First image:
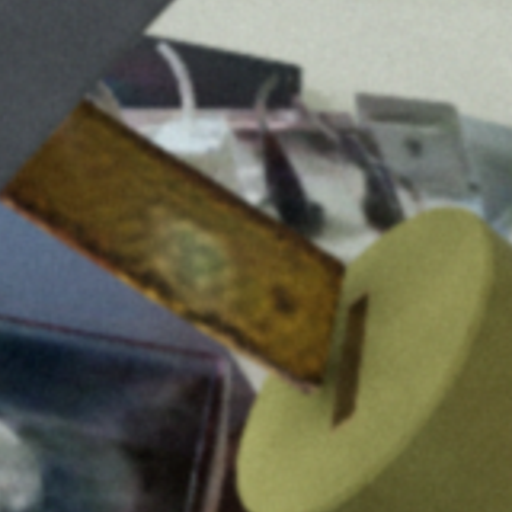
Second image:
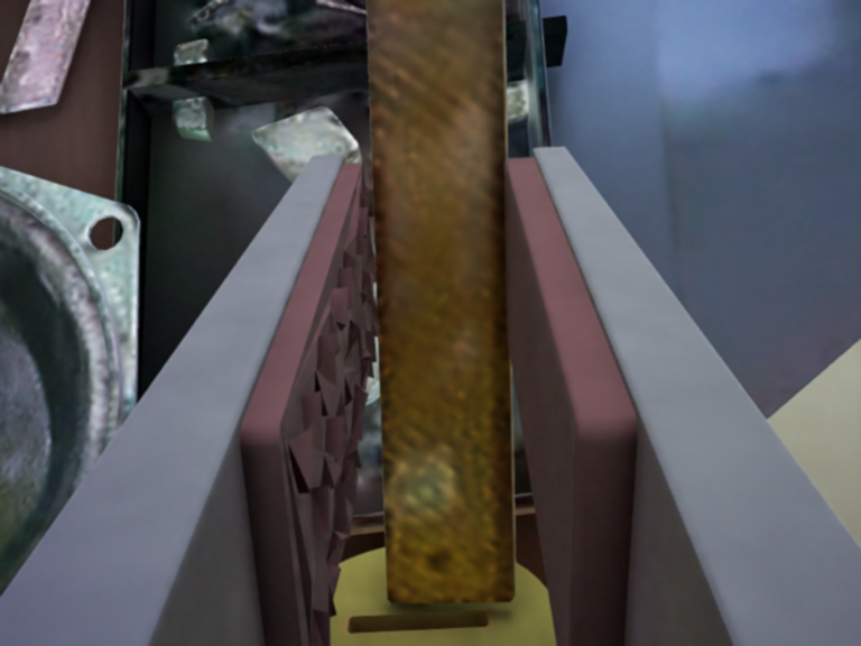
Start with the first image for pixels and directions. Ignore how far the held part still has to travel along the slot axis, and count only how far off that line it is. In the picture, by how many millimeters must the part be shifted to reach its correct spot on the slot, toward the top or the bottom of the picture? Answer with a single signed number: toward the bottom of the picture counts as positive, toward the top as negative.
+0.9 mm
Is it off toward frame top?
Yes
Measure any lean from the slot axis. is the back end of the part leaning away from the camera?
yes
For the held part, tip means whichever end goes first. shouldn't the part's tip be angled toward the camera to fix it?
no
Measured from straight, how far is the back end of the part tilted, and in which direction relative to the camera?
5°, away from the camera
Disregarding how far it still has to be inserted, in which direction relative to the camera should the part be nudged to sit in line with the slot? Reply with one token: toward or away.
toward
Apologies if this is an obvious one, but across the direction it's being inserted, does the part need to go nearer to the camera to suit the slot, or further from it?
nearer
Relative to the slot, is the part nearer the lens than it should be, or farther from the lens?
Farther
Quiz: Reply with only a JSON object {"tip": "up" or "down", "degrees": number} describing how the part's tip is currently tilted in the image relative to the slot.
{"tip": "up", "degrees": 4}
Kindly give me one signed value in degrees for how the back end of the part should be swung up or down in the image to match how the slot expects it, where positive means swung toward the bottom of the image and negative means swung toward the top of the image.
-4°
